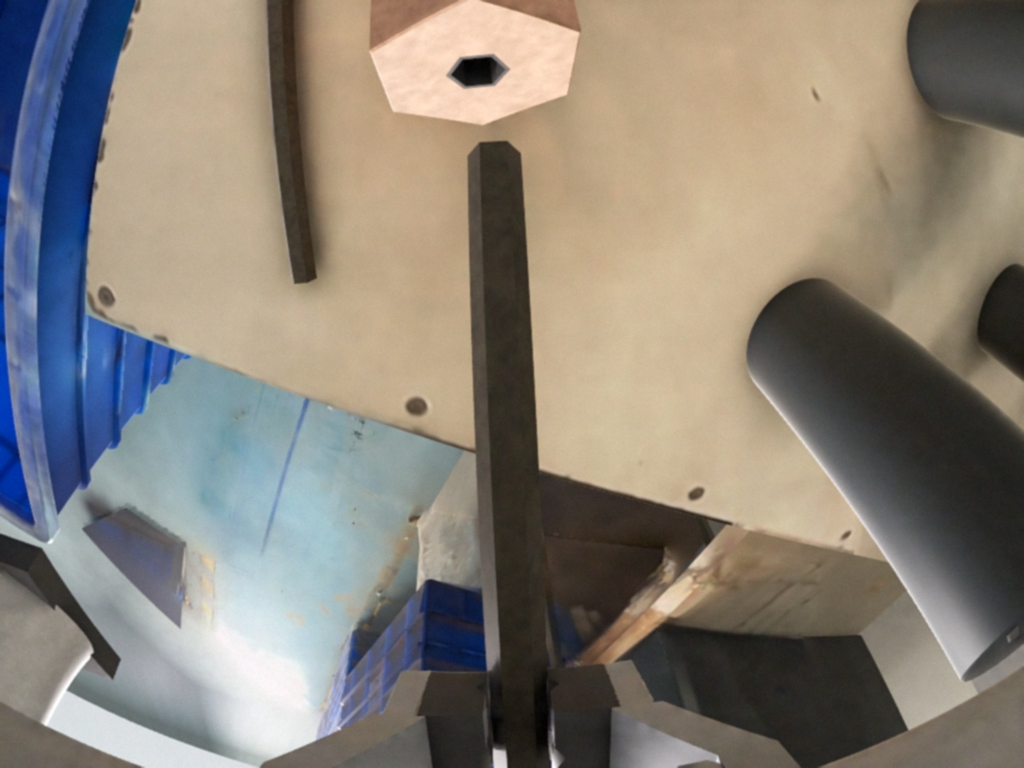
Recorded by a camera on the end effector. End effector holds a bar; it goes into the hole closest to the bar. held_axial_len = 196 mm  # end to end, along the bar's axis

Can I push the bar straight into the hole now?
Not yet. Swing the bar's back end 3.3 degrees right and 6.9 degrees to the far side, pivoting on its leading end. Shift the bar 1.4 mm left and 4.7 mm to the far side. Then slide it straight in.
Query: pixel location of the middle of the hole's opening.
(478, 72)
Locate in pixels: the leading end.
(494, 154)
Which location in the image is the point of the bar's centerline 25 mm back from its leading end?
(499, 274)
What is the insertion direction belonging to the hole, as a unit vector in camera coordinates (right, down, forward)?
[-0.10, -0.99, 0.02]
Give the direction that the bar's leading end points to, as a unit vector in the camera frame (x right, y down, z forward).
[-0.05, -0.99, 0.14]
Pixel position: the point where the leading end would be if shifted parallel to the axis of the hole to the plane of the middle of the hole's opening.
(483, 58)
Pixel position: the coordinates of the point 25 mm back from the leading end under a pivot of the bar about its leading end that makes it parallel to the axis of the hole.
(507, 278)
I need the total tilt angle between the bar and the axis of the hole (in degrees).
7.6
